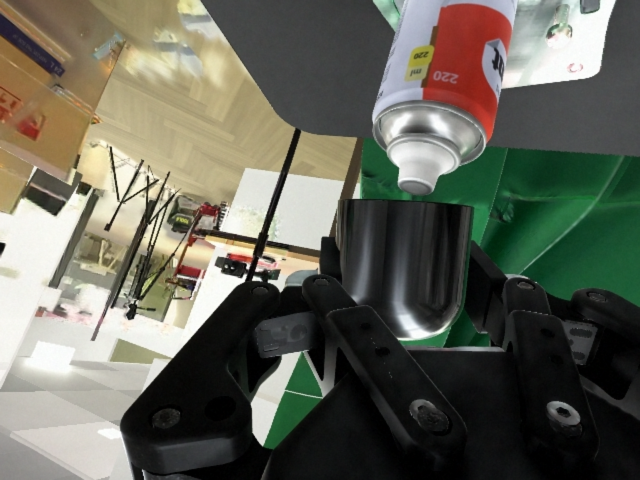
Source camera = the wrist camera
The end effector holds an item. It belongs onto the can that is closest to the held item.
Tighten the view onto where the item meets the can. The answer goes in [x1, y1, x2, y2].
[280, 100, 510, 330]
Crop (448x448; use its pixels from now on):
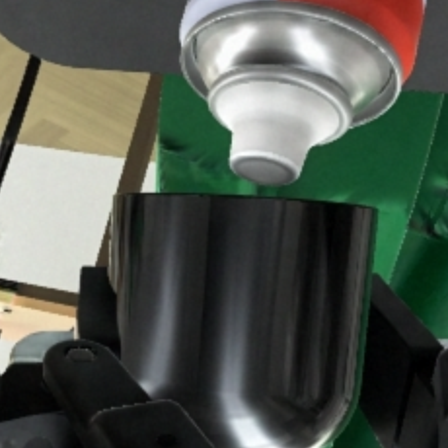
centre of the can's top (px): (263, 172)
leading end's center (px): (241, 202)
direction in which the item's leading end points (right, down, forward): [0.06, -1.00, -0.05]
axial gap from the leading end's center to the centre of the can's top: 12.0 mm
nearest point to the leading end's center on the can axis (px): (251, 221)
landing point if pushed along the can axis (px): (253, 151)
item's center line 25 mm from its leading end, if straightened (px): (213, 316)
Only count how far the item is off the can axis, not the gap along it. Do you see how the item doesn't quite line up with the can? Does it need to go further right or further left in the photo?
It needs to go further right.
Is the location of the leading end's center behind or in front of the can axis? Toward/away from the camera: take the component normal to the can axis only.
in front
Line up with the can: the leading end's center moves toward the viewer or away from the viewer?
away
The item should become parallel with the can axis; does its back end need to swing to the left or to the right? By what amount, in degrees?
9° left
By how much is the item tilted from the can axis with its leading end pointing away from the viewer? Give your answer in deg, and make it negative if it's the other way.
-19
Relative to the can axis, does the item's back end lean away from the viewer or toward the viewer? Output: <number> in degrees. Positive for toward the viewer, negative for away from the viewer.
-19
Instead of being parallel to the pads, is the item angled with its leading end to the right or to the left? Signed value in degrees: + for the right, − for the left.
+2
